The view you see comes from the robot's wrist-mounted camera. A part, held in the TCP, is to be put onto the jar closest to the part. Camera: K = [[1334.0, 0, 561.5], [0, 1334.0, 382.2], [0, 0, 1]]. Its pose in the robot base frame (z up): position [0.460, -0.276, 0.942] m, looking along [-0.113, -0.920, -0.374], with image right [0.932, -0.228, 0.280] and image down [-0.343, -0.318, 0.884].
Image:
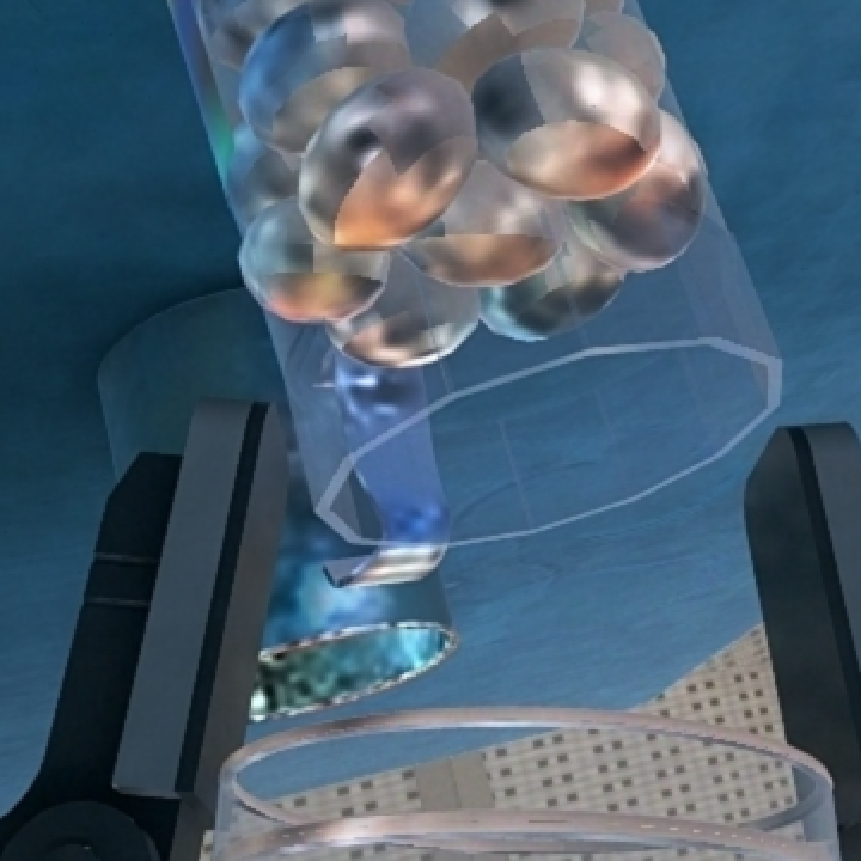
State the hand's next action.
Tilt the part's rear end 16° right and 7° away from the camera, pivoting on its leading end. Move the part 11.5 mm right. Then slide it straight on.
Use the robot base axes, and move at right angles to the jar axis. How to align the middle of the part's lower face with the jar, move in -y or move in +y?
-y
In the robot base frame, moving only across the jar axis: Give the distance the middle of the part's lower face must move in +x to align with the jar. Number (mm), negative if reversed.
11.3
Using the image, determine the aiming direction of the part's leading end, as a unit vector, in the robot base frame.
[0.25, -0.17, -0.95]
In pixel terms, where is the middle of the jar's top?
(556, 456)
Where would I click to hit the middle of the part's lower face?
(527, 786)
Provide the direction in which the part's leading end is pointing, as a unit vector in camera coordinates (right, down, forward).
[0.01, -0.87, 0.49]
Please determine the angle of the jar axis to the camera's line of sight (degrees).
71°
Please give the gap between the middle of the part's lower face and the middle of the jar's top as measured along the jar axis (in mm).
30.0 mm
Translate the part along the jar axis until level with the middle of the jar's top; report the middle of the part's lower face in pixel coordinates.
(445, 487)
